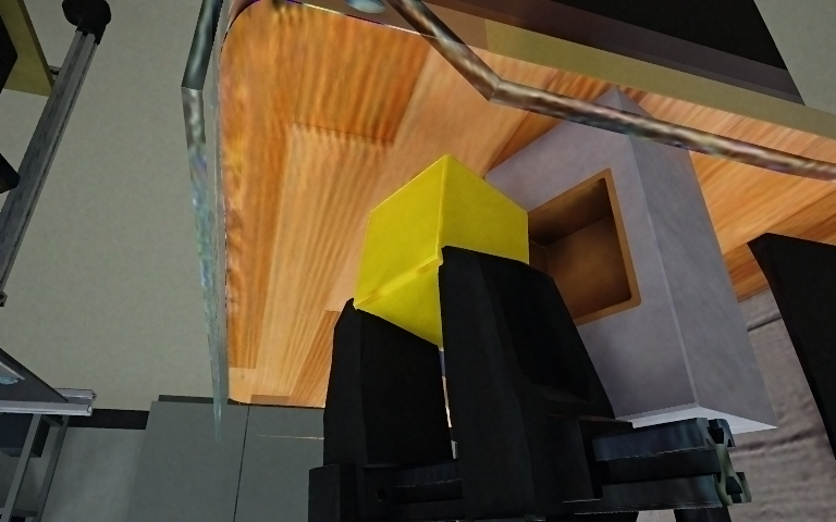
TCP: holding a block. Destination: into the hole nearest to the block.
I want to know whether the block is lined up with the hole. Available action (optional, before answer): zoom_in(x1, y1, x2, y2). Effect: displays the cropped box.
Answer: zoom_in(170, 70, 590, 490)
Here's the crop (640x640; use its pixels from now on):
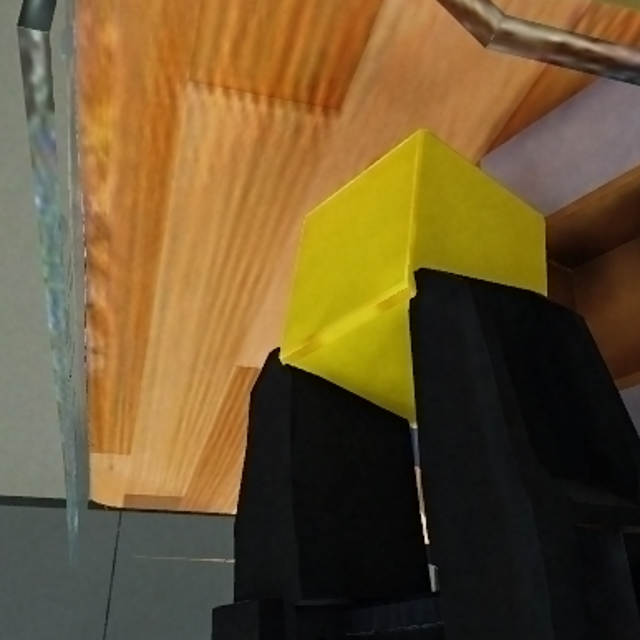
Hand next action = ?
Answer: Swing the block's back end 8° toward the bottom of the picture and 5° toward the viewer, pivoting on its leading end. Move the block 12.6 mm toward the top of the picture and 6.3 mm toward the viewer. Then push it straight in.
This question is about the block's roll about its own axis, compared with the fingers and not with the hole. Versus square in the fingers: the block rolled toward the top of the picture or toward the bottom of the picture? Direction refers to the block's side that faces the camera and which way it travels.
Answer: Up
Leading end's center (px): (479, 323)
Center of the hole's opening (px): (595, 289)
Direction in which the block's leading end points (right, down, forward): [0.76, 0.43, 0.49]
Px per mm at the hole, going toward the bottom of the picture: 6.0
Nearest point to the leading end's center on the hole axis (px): (534, 261)
